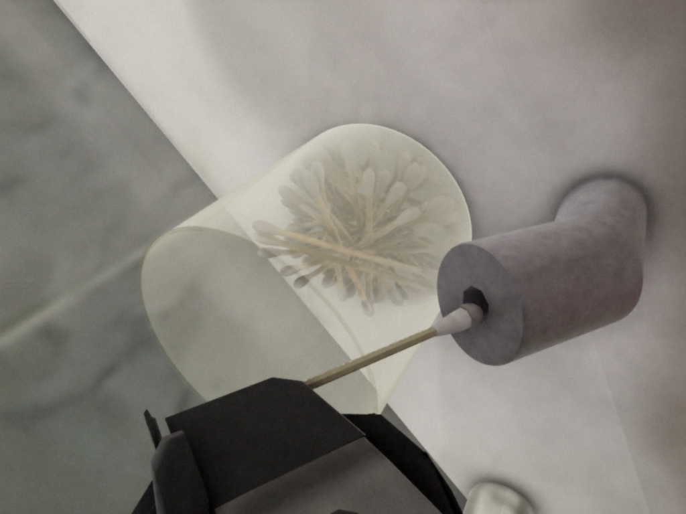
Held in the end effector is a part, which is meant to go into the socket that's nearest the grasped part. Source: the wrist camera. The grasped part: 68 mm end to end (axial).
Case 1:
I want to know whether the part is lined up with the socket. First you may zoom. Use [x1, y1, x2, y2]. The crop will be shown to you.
[370, 220, 550, 400]
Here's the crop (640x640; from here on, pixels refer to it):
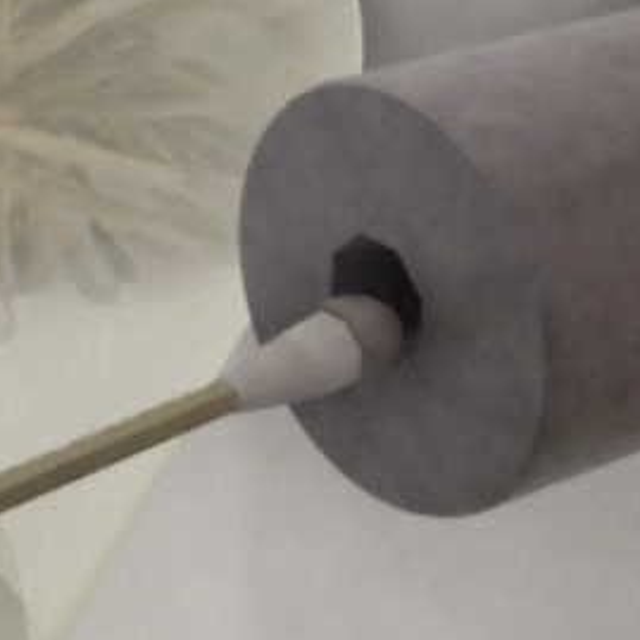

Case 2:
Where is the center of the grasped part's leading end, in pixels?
[390, 324]

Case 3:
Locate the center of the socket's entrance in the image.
[374, 300]

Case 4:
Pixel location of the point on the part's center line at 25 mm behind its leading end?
[58, 467]

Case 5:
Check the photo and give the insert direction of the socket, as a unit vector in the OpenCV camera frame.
[0.89, -0.20, 0.42]

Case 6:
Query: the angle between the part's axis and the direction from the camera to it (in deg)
51°

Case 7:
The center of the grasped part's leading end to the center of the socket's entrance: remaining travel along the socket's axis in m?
0.0009 m

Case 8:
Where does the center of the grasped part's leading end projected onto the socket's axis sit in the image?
[364, 303]

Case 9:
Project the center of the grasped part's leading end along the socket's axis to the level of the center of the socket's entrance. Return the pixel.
[400, 321]

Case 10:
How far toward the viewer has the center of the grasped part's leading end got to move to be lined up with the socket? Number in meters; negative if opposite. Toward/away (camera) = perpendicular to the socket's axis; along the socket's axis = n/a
-0.0017

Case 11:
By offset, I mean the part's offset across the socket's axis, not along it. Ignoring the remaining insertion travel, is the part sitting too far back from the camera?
No.

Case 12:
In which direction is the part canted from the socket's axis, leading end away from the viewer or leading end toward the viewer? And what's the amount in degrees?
away, 1°

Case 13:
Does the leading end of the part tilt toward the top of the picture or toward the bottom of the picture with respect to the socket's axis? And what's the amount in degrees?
up, 4°

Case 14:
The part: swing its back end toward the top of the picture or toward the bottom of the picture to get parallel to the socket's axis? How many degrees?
up, 4°
